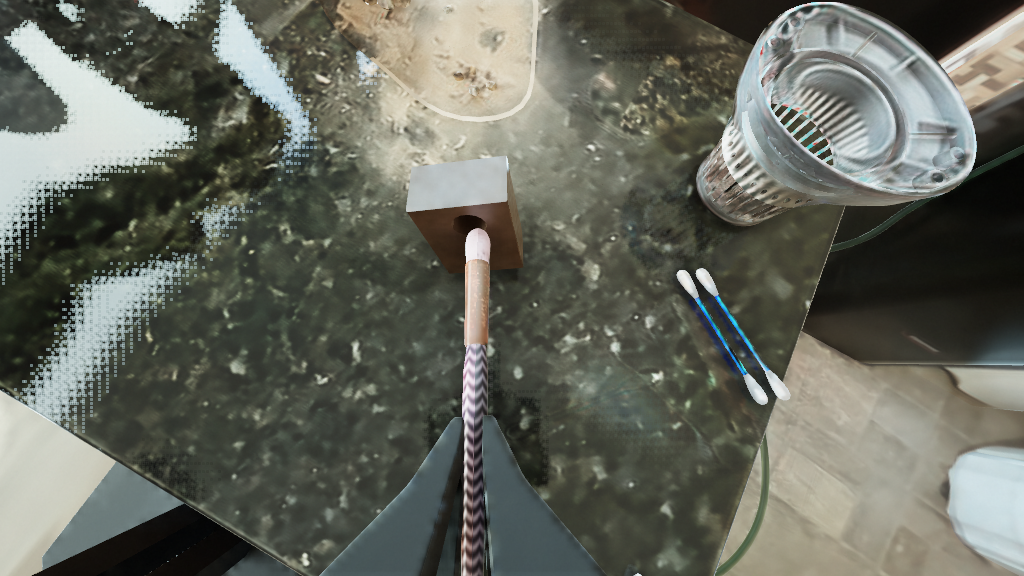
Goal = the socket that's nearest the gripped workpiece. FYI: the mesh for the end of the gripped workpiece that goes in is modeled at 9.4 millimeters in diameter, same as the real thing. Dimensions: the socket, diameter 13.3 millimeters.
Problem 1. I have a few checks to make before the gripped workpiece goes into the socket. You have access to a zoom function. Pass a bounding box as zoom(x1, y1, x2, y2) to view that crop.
zoom(410, 180, 520, 290)
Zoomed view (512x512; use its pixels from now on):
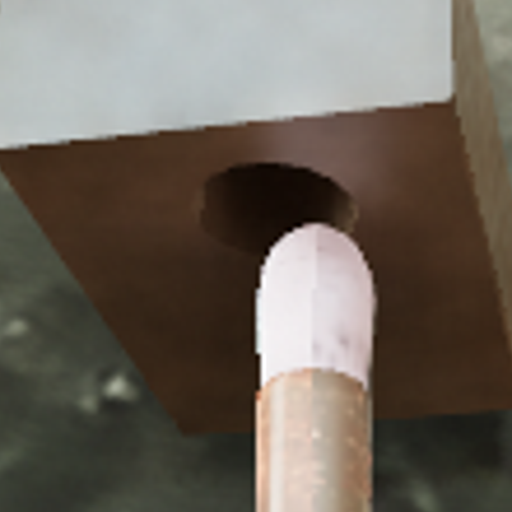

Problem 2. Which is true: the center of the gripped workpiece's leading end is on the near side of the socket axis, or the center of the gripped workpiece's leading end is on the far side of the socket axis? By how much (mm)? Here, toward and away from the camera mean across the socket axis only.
Far side, 1.8 mm

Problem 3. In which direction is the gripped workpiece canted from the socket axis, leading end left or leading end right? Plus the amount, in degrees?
0 deg

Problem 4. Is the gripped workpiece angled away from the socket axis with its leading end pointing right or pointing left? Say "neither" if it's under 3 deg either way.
neither

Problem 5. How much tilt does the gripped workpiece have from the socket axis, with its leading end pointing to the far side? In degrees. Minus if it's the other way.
1

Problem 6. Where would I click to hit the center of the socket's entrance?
[274, 212]

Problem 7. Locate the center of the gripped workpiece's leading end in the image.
[317, 232]

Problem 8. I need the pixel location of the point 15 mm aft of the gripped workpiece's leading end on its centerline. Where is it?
[315, 388]

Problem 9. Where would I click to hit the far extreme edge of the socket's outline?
[274, 257]

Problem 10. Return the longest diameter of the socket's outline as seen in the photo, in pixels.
163 px

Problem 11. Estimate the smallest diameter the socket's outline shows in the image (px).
93 px

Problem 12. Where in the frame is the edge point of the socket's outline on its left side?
[191, 207]

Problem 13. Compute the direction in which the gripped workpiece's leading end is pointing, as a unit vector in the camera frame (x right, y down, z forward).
[-0.03, -0.90, 0.43]

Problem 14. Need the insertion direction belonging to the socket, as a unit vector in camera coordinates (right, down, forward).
[-0.02, -0.91, 0.41]

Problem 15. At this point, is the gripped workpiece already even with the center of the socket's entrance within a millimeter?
Yes

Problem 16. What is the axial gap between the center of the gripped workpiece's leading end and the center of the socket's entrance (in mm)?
0.5 mm

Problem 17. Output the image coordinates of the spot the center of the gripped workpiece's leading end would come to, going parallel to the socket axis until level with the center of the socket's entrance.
[317, 227]

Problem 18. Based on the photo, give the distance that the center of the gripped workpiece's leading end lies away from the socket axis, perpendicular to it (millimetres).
4.1 mm
